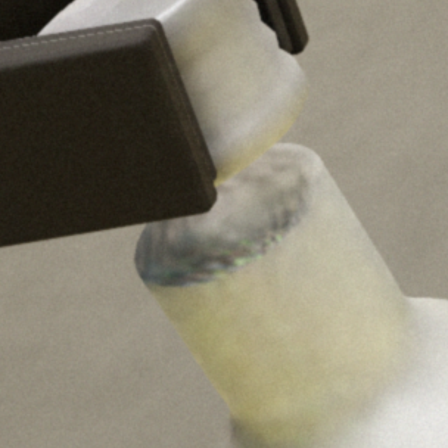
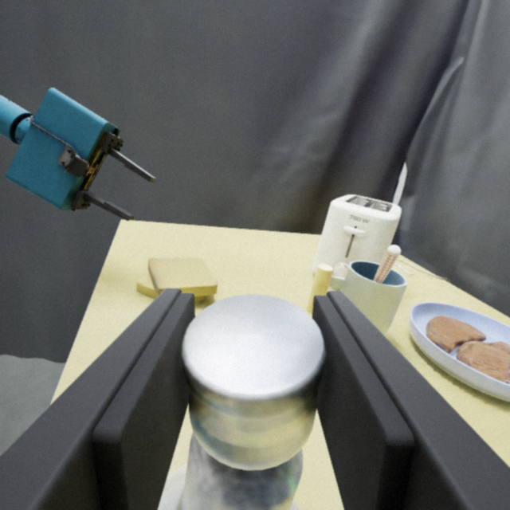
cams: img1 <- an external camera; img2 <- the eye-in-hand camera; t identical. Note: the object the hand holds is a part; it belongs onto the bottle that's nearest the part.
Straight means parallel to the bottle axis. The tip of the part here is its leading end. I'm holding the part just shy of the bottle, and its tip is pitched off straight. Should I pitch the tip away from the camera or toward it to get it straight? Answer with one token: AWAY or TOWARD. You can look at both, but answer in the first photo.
AWAY

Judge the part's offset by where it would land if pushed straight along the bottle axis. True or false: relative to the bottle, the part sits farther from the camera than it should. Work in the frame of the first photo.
False

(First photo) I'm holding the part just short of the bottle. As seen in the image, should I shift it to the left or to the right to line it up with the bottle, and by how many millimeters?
To the left, 2.9 mm

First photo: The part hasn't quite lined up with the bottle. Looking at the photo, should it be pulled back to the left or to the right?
It should be pulled back to the left.

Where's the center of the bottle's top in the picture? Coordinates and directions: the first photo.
(228, 215)

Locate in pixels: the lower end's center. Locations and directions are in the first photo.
(213, 149)

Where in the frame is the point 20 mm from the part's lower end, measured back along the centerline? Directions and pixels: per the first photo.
(128, 18)

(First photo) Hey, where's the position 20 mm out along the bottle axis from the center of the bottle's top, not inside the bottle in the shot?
(151, 96)

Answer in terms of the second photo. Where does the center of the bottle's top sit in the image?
(247, 446)

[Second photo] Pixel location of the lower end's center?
(252, 405)

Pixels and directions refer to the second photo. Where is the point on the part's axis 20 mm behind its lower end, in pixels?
(253, 342)

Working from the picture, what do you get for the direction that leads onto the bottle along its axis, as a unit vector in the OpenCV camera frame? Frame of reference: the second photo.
[-0.17, 0.91, 0.37]

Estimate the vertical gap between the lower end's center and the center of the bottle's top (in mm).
9.8 mm

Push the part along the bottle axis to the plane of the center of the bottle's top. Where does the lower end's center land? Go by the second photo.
(245, 434)

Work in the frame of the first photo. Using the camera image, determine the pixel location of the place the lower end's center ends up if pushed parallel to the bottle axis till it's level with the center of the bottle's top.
(250, 207)

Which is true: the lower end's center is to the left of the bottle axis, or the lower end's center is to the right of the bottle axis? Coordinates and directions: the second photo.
left

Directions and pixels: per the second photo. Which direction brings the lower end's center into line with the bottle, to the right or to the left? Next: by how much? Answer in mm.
right, 1.0 mm
